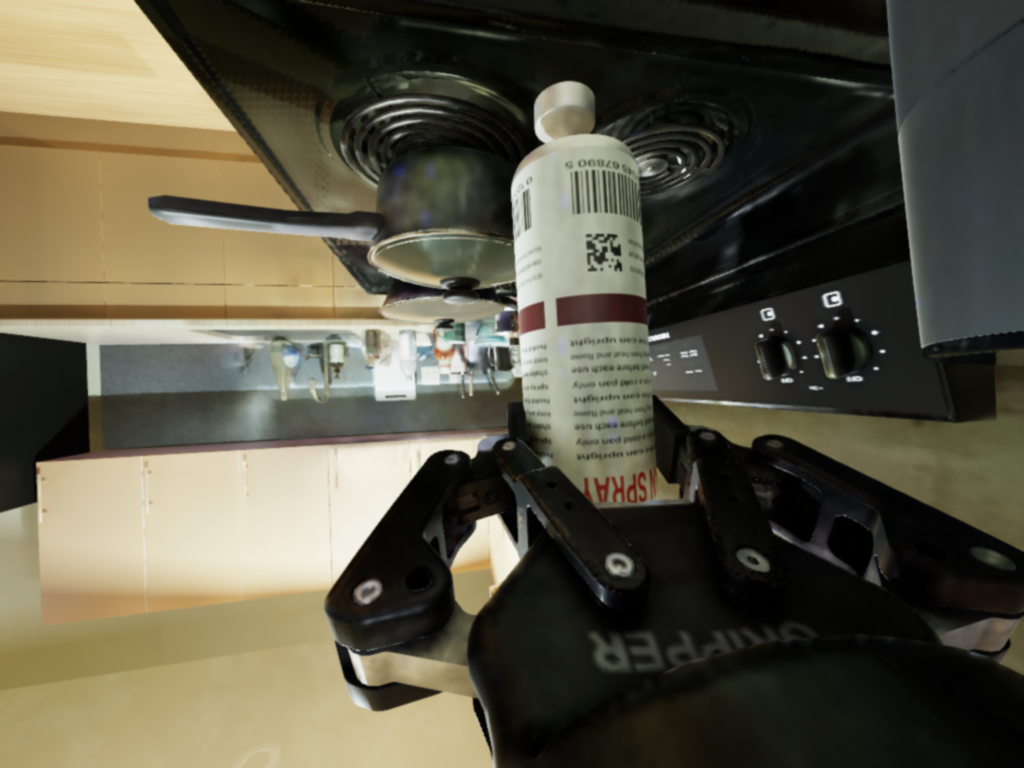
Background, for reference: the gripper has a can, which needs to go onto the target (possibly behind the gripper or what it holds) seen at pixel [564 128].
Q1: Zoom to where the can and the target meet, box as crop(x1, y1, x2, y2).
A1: crop(400, 0, 760, 360)
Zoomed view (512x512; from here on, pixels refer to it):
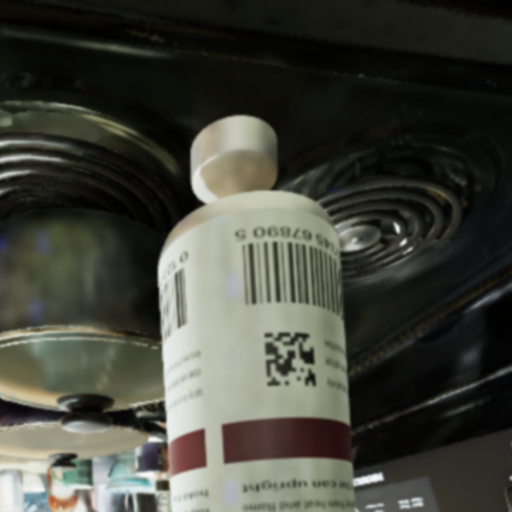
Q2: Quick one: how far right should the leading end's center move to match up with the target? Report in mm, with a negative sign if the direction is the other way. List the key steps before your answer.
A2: Leading end at (245, 246), target at (234, 182)
Gap along the axis ≈ 20.9 mm
Pushed straight on, it lands at (242, 176)
Its miss has a component of 8.6 px right
Scale that way ≈ 3.38 px/mm
Offset = 8.6 / 3.38 = 2.5 mm
=> -2.5
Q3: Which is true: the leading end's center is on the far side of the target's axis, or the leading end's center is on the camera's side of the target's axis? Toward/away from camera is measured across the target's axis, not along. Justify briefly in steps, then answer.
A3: Leading end at (245, 246), target at (234, 182)
Gap along the axis ≈ 20.9 mm
Pushed straight on, it lands at (242, 176)
Its miss has a component of 4.3 px towards the camera
Scale that way ≈ 2.28 px/mm
Offset = 4.3 / 2.28 = 1.9 mm
=> Camera's side
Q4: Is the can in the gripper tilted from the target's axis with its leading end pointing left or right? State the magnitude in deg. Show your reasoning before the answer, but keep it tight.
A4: Leading end at (245, 246)
50 mm back along its center line: (254, 411)
If it were straight, that would be at (250, 412)
The difference has a component of 4.1 px right
At about 3.39 px/mm, that's 4.1 / 3.39 = 1.2 mm
Its back end leans asin(1.2 / 50) = 1° that way, so its leading end points left
=> Left, 1°
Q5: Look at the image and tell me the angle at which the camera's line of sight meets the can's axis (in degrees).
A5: 60°
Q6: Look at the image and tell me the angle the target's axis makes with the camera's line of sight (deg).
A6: 56°
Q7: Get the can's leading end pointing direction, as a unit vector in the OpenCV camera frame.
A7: [-0.06, -1.00, 0.01]
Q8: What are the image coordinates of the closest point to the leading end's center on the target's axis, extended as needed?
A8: (236, 250)
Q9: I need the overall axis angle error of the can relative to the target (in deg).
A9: 1°
